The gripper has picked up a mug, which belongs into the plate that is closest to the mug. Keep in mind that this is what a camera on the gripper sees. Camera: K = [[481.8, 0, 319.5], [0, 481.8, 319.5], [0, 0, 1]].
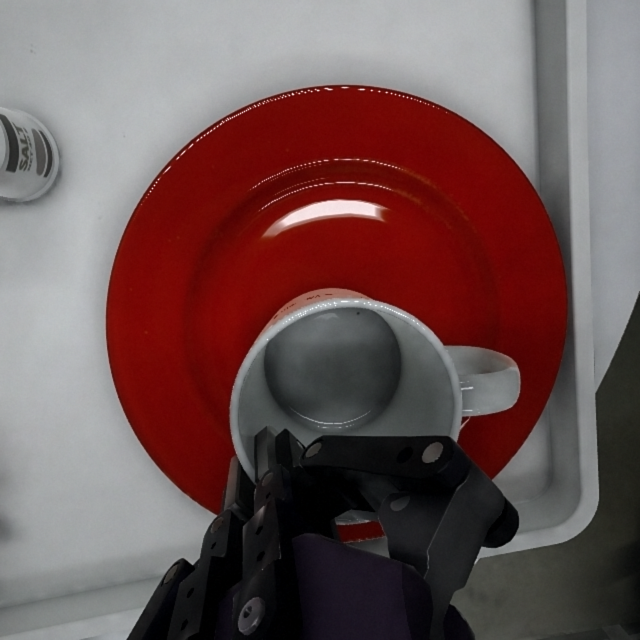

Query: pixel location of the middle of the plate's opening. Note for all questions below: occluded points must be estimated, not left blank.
(363, 327)

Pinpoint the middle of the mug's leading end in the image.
(332, 362)

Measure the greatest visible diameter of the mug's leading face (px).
148

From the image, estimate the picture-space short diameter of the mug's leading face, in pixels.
145

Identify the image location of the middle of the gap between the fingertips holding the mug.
(266, 454)

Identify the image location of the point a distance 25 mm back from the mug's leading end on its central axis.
(334, 372)

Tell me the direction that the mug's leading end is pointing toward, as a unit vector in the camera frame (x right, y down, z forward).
[-0.02, -0.10, 0.99]

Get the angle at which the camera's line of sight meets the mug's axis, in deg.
11

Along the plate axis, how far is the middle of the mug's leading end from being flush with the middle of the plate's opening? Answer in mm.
6.7 mm

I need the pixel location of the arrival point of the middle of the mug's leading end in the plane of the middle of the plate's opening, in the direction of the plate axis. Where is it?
(330, 359)

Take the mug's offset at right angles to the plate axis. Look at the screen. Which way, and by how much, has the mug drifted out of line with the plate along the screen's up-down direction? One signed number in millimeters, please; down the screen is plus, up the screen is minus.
+17.4 mm

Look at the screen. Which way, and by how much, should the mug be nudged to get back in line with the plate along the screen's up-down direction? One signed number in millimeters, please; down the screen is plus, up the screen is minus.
-17.4 mm

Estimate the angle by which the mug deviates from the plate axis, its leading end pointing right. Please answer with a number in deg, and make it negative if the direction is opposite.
5

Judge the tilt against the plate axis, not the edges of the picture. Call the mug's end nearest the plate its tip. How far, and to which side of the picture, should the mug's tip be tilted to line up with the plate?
5° to the left

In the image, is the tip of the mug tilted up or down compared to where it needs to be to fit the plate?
down

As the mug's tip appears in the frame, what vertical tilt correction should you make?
Tip tilted up

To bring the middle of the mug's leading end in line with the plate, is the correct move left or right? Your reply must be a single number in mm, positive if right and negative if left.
18.0
